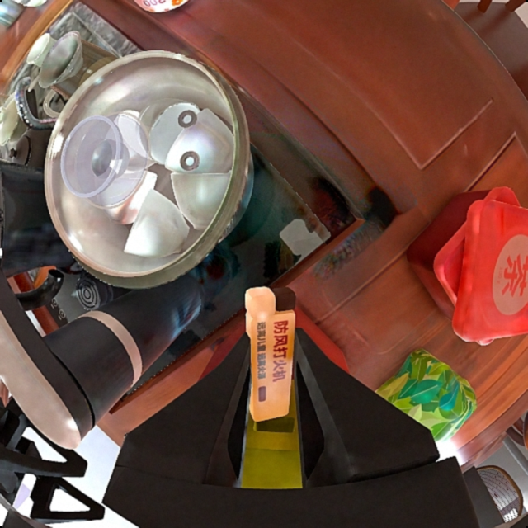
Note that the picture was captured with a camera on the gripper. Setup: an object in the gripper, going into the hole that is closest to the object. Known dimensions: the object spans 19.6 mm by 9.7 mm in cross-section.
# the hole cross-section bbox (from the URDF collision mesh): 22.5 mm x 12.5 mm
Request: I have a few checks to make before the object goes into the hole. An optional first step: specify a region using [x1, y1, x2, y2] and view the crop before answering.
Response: [200, 290, 360, 450]
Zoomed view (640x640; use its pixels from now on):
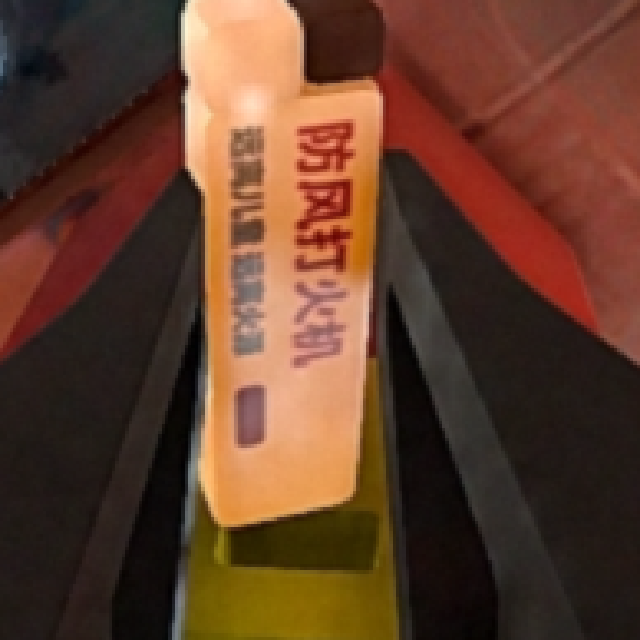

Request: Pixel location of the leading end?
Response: [277, 495]

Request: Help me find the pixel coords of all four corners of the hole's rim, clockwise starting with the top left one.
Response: [224, 503], [381, 510], [379, 572], [212, 564]

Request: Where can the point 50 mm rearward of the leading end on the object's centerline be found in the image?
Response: [282, 189]

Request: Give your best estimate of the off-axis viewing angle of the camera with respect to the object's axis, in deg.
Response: 41°

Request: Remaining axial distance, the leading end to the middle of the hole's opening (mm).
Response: 8.6 mm

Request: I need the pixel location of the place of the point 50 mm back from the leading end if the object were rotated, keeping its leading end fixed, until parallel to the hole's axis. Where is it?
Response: [273, 170]

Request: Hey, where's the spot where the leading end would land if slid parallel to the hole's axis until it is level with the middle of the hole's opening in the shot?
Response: [277, 537]

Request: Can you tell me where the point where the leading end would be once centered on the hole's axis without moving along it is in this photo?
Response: [299, 496]

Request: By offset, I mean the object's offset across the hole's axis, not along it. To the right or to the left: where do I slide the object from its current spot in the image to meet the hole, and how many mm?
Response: To the right, 3.0 mm

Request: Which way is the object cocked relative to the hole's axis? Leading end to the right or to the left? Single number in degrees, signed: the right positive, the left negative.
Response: -1

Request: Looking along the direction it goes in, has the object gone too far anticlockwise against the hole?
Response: Yes

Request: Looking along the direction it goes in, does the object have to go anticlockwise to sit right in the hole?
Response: No

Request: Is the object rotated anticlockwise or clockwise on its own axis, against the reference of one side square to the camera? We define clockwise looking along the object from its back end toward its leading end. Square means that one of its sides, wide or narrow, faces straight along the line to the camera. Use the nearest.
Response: anticlockwise

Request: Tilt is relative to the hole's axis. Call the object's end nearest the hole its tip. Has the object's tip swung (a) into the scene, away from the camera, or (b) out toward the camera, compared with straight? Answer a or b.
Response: a

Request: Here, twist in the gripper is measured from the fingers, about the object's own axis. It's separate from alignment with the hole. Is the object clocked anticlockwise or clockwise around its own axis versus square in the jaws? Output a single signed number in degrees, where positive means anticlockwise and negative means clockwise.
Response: +17

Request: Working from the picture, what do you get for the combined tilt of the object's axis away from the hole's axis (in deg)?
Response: 5°
